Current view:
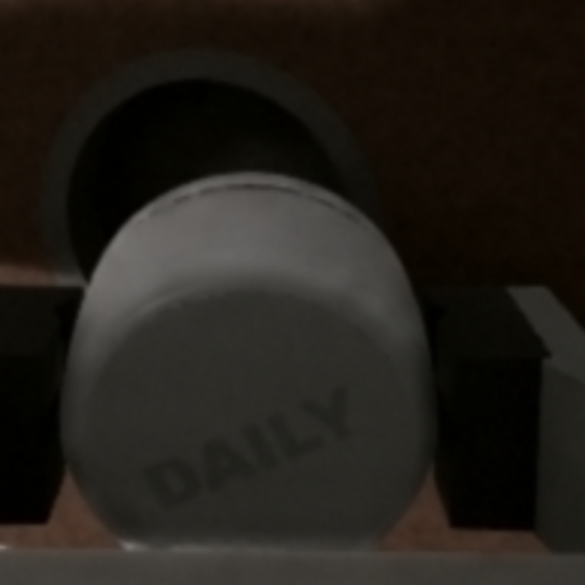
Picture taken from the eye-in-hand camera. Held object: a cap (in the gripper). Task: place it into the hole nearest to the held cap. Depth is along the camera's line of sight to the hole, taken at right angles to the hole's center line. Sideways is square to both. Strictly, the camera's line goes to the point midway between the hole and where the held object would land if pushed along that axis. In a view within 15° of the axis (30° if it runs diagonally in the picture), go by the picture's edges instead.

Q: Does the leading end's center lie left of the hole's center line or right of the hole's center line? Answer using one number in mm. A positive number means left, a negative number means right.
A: -11.9

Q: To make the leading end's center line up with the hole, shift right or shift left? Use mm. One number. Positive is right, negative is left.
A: -11.9

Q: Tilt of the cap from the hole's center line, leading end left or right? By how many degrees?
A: 12 degrees left

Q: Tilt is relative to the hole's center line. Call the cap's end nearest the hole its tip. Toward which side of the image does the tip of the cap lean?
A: Left
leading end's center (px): (249, 323)
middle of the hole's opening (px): (203, 223)
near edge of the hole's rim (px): (266, 96)
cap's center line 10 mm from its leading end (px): (249, 379)
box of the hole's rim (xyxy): [66, 79, 351, 362]
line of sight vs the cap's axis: 34 degrees
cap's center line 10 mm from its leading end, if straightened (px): (232, 371)
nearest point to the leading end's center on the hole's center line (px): (158, 290)
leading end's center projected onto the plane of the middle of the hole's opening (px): (277, 249)
